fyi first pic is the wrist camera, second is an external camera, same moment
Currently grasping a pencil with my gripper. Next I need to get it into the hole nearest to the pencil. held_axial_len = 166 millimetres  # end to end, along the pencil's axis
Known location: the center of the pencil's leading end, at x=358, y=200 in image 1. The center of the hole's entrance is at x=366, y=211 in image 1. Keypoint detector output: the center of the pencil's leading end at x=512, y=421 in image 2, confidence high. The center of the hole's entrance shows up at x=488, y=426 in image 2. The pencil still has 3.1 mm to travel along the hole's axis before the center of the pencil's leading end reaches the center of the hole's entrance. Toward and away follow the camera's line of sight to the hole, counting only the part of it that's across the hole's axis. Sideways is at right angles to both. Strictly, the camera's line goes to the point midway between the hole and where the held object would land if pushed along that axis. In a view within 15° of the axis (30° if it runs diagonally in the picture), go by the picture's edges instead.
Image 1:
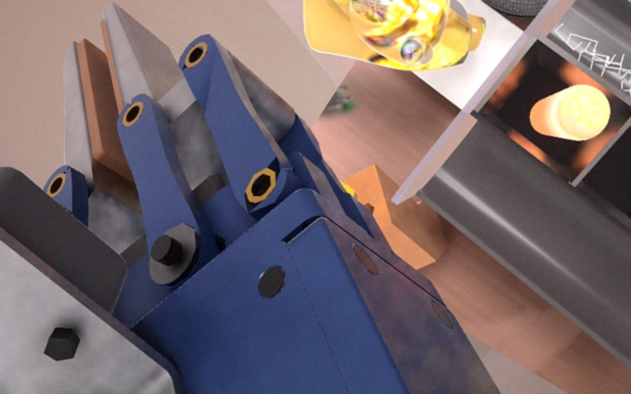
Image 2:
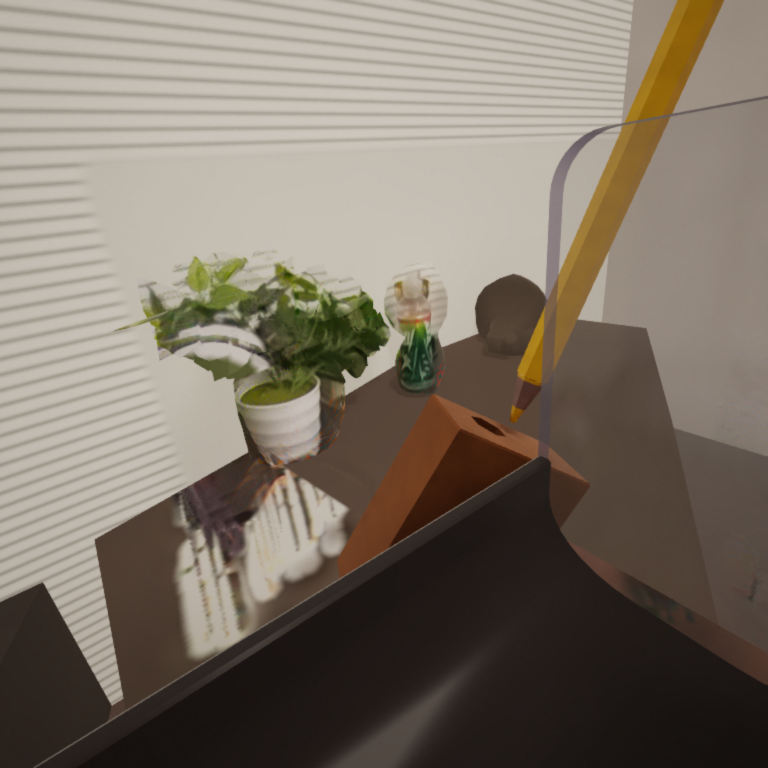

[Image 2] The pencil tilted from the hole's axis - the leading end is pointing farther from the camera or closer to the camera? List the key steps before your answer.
If it were straight, the pencil would be seen about 80° from end-on
It's seen about 74° from end-on
Its rear end leans 80 - 74 = 6° closer to the camera, so its leading end points farther from the camera
Final answer: farther

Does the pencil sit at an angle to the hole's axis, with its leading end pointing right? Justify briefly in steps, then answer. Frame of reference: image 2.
Leading end at x=512, y=421
50 mm back along its center line: x=606, y=211
If it were straight, that would be at x=634, y=228
The difference has a component of 33.0 px left
At about 4.92 px/mm, that's 33.0 / 4.92 = 6.7 mm
Its rear end leans asin(6.7 / 50) = 8° that way, so its leading end points right
Final answer: yes

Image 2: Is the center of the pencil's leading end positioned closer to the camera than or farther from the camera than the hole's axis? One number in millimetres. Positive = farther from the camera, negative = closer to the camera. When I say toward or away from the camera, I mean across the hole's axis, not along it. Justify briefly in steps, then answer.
Image 2: leading end at x=512, y=421, hole at x=488, y=426
Image 1: leading end at x=358, y=200, hole at x=366, y=211
Let g be the gap along the axis, d the offset away from image 2's camera, and s the offset to the right in image 2
s ≈ 4.1 mm
In image 2 it looks 3.9 mm out along the axis: 0.98 g + 0.2 d = 3.9
In image 1 it looks 6.5 mm out along the axis: 0.61 g + 0.72 d + 0.34 s = 6.5
Solving: g = 3.1 mm, d = 4.5 mm
Final answer: 4.5
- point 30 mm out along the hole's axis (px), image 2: x=558, y=313
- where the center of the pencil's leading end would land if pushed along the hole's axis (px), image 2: x=505, y=432
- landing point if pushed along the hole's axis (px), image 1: x=361, y=202

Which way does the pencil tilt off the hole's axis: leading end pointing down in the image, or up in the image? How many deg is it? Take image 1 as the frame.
4 deg up

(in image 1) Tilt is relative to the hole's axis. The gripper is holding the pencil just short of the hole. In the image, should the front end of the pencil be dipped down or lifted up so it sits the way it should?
down
